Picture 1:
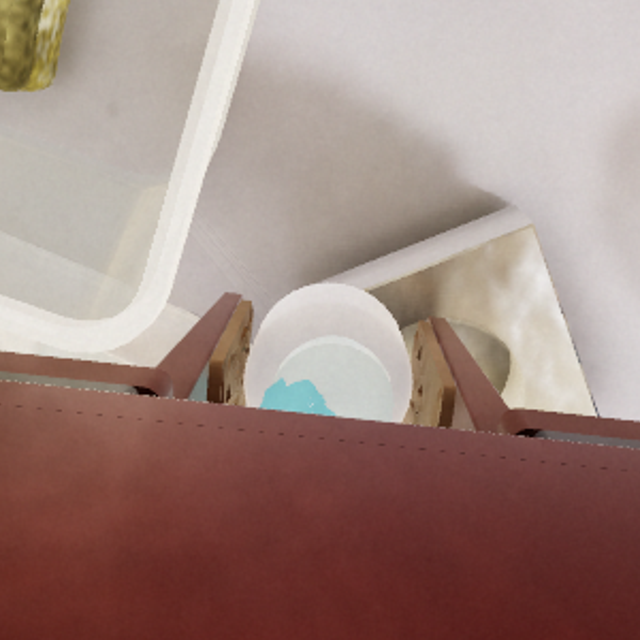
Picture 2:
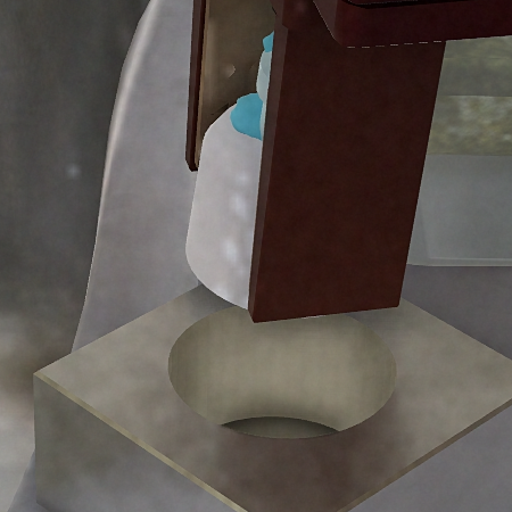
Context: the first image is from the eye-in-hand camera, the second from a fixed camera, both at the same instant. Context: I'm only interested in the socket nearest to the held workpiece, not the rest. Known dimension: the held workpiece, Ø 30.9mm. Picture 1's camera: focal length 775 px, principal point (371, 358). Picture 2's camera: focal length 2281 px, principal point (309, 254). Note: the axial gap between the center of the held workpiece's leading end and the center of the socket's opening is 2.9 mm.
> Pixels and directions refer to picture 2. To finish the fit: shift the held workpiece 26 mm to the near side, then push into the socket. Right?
Not yet. Swing the held workpiece's back end 6° left and 2° to the far side, pivoting on its leading end. Then make that move, and guide it straight in.
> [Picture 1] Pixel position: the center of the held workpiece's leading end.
(329, 357)
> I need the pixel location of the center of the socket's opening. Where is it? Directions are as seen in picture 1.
(442, 398)
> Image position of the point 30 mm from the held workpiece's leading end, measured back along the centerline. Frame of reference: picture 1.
(328, 400)
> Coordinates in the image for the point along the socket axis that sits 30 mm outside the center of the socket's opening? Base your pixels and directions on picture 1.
(451, 460)
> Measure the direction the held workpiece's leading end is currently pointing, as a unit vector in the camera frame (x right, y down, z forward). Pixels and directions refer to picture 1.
[-0.04, -0.24, 0.97]
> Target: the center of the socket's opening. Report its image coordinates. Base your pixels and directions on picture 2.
(282, 367)
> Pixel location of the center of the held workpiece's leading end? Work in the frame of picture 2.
(280, 258)
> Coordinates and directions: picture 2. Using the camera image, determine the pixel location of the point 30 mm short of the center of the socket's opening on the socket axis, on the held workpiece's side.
(291, 201)
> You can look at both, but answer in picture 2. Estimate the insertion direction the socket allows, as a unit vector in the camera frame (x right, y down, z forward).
[-0.05, 0.83, 0.55]
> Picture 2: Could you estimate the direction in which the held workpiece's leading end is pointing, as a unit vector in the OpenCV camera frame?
[-0.15, 0.80, 0.58]
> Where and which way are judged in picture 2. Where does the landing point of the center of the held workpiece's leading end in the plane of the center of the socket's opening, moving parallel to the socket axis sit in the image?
(279, 273)
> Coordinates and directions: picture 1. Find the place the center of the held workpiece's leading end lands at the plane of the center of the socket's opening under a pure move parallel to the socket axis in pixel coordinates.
(330, 353)
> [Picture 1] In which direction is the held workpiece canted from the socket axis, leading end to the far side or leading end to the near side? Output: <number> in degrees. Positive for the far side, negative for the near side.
5
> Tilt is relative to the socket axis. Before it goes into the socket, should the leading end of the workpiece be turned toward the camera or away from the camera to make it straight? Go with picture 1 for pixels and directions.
toward
